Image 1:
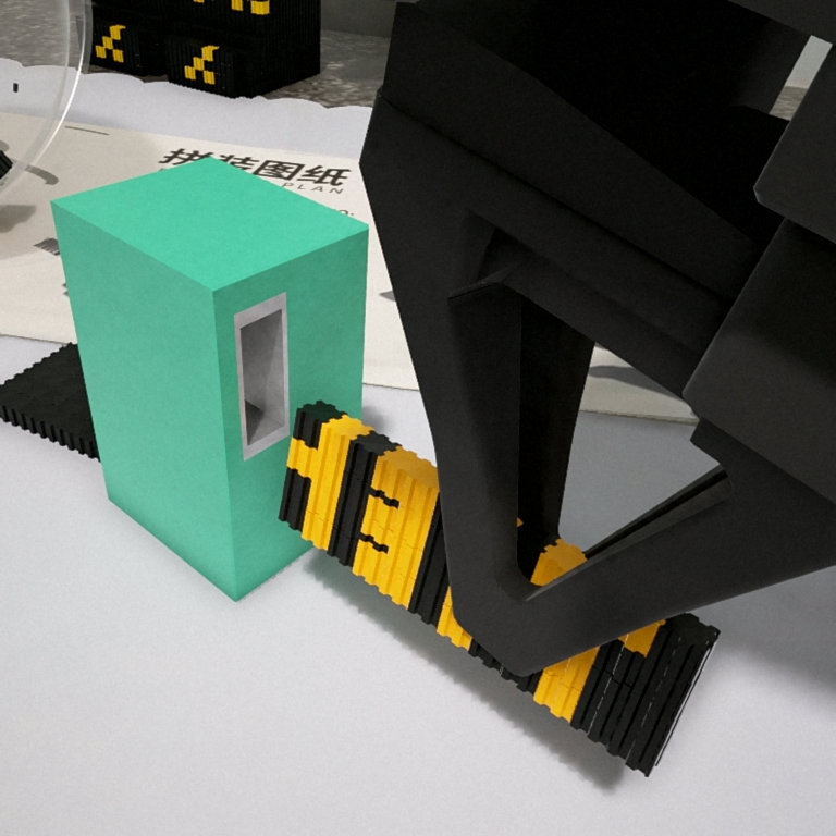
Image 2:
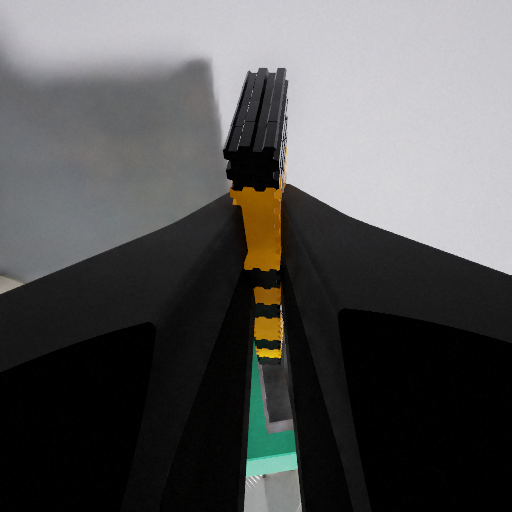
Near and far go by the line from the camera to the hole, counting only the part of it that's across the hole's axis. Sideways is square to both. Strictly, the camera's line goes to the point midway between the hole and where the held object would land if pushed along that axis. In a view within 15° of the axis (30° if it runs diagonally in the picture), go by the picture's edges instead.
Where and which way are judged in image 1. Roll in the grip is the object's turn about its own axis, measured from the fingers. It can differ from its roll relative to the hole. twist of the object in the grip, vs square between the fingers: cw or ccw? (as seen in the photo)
cw

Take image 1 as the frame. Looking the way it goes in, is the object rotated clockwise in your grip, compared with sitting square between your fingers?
Yes

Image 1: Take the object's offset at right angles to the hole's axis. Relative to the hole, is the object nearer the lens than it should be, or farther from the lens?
Farther

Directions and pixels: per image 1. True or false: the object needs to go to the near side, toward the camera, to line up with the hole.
True

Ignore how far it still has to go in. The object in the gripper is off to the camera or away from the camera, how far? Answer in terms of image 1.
Away from the camera, 8.9 mm.

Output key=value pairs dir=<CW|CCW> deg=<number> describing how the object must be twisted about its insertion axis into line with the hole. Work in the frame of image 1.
dir=CCW deg=14

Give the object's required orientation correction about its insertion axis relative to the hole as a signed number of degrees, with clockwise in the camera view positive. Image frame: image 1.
-14°

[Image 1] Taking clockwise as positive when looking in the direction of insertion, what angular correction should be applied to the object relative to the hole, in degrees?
-14°

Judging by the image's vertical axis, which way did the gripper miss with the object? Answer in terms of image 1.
Down

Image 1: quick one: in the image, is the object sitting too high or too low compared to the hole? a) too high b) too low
b
